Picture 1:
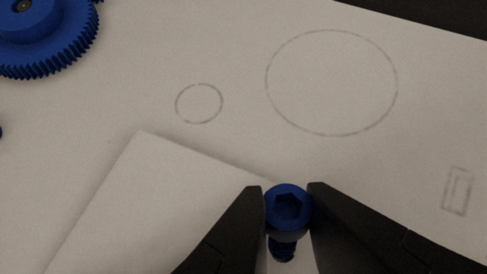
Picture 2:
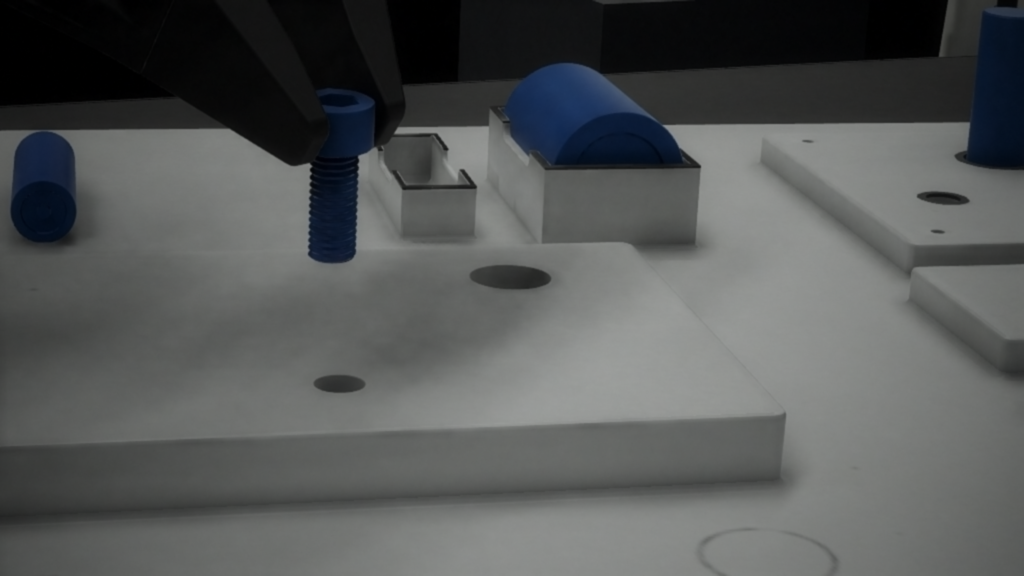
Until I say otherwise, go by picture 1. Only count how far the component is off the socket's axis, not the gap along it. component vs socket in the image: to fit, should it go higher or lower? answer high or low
high
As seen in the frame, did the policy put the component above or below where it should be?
Below
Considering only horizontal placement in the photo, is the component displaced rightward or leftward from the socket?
It's displaced leftward.
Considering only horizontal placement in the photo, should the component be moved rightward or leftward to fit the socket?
It should be moved rightward.
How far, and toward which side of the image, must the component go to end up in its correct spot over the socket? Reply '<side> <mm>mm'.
right 0.6mm
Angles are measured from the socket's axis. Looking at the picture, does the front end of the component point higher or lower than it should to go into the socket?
lower
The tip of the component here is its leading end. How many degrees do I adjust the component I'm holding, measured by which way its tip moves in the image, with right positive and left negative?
3°
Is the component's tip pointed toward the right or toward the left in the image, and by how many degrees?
Toward the left, 3°
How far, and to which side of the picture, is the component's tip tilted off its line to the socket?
3° to the left
